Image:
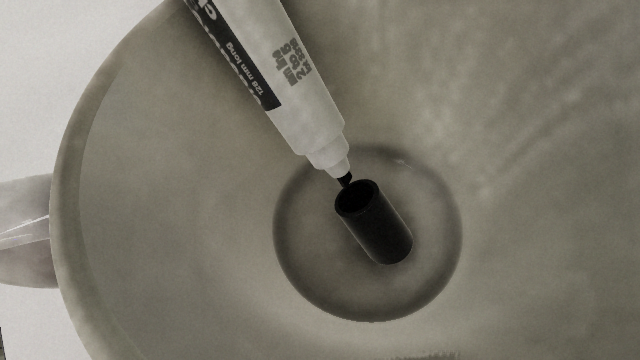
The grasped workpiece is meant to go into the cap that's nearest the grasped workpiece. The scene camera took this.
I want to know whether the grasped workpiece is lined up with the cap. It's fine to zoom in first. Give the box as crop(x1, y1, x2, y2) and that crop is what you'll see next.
crop(280, 110, 410, 240)
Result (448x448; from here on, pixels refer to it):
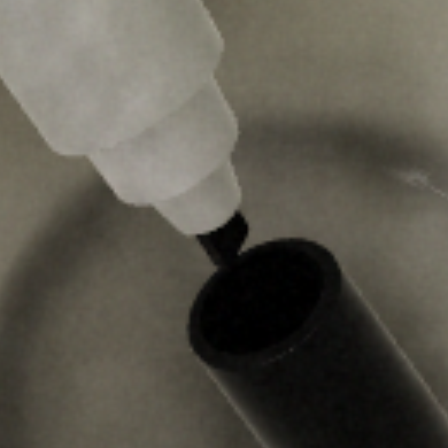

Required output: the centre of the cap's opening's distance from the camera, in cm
8.2 cm

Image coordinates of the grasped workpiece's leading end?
(232, 257)

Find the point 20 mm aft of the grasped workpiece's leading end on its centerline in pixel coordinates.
(126, 89)

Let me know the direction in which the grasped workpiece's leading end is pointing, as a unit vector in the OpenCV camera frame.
[0.50, 0.70, 0.51]

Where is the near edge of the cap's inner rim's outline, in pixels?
(287, 340)

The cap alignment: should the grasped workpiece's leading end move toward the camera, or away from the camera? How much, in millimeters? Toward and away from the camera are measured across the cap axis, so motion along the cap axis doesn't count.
Away, 0.2 mm

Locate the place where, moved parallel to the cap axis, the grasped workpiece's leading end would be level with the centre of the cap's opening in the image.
(262, 300)

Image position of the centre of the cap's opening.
(259, 299)

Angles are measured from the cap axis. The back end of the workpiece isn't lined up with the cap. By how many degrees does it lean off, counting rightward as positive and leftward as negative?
+2°

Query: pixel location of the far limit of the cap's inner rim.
(235, 265)
